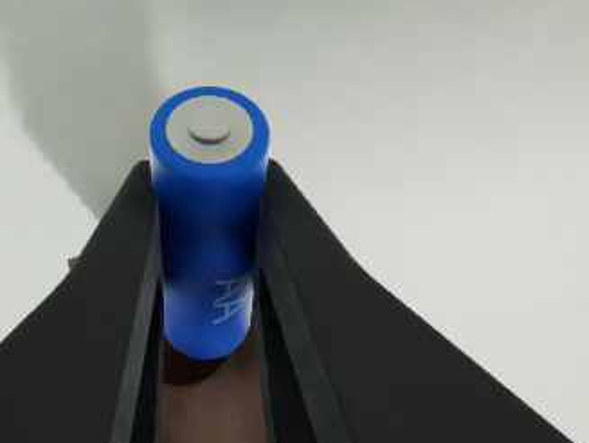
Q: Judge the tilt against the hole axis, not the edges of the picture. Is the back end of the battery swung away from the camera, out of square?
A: Yes
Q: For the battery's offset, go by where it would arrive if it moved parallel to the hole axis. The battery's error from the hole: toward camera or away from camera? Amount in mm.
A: Away from camera, 2 mm.
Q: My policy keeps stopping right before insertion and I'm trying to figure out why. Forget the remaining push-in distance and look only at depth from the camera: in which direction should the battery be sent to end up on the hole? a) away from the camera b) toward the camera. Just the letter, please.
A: b
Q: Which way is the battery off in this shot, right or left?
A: It's off to the right.
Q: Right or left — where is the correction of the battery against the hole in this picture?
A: Left
